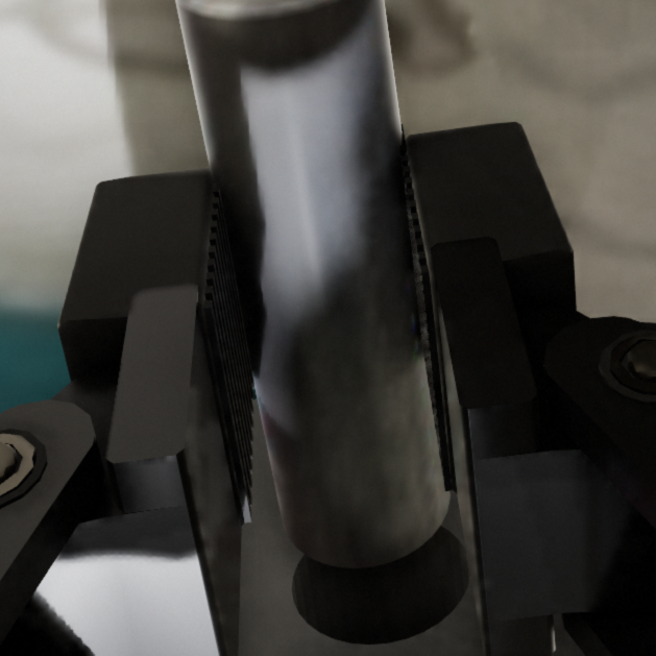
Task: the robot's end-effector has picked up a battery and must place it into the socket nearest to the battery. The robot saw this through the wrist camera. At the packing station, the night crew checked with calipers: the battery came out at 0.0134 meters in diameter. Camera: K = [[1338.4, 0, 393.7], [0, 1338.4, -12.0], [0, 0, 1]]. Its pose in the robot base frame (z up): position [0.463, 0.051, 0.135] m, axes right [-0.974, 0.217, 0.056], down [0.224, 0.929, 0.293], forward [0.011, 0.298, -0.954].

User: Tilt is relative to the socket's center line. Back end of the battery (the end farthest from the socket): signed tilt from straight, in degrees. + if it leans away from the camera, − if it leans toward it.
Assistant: -6.5°
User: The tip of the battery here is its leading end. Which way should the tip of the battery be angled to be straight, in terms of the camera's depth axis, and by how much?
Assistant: Toward the camera, 6.5°
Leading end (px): (366, 504)
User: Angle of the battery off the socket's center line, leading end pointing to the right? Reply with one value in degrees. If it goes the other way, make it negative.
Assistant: +1.2
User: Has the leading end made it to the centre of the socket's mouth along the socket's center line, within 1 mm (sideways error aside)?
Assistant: No
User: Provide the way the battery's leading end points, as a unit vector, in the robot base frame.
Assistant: [0.09, 0.99, -0.11]
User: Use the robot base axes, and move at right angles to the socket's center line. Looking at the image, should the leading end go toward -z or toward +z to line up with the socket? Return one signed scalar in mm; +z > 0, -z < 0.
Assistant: 0
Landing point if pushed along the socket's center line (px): (376, 575)
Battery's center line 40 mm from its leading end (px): (290, 58)
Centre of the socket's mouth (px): (380, 575)
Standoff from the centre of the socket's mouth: 7 mm
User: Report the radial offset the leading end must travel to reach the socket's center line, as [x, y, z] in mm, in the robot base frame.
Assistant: [-0.4, 0.0, 0.0]
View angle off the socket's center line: 49.3 degrees
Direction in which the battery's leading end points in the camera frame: [0.12, 0.91, 0.41]
